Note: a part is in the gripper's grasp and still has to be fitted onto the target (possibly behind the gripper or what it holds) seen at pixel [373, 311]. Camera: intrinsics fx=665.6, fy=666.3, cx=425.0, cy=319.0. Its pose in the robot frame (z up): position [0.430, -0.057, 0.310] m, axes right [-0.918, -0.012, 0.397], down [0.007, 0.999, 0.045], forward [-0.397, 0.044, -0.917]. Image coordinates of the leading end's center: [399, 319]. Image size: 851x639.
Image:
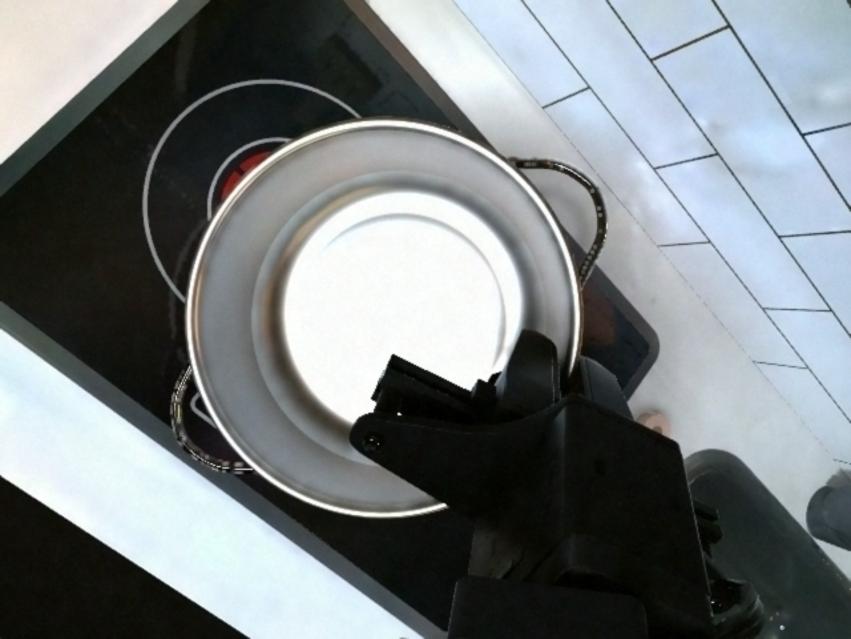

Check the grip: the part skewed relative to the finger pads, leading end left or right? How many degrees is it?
Right, 8°

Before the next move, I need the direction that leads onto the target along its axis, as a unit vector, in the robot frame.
[0.00, 0.00, -1.00]

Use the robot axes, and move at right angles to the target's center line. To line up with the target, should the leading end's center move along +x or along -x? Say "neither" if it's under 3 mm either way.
-x

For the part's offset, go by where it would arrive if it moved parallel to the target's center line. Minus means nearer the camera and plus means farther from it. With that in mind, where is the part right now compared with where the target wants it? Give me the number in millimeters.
-3 mm

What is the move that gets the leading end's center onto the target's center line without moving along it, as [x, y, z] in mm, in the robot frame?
[-3.7, -1.5, 0.0]

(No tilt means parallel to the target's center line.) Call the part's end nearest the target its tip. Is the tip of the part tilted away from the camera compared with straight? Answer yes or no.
yes

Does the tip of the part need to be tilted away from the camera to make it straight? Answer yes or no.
no

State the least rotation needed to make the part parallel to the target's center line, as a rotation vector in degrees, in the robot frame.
[-3, -28, 0]

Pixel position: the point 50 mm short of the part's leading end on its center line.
[379, 317]

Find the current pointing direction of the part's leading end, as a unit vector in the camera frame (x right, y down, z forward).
[0.08, 0.01, 1.00]

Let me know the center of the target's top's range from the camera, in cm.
29.1 cm

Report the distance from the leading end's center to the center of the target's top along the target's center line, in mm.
41 mm

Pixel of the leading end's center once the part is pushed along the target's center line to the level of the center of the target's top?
[365, 315]

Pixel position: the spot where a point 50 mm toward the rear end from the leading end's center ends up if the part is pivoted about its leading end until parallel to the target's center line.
[458, 326]

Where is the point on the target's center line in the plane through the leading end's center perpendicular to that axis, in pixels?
[408, 315]
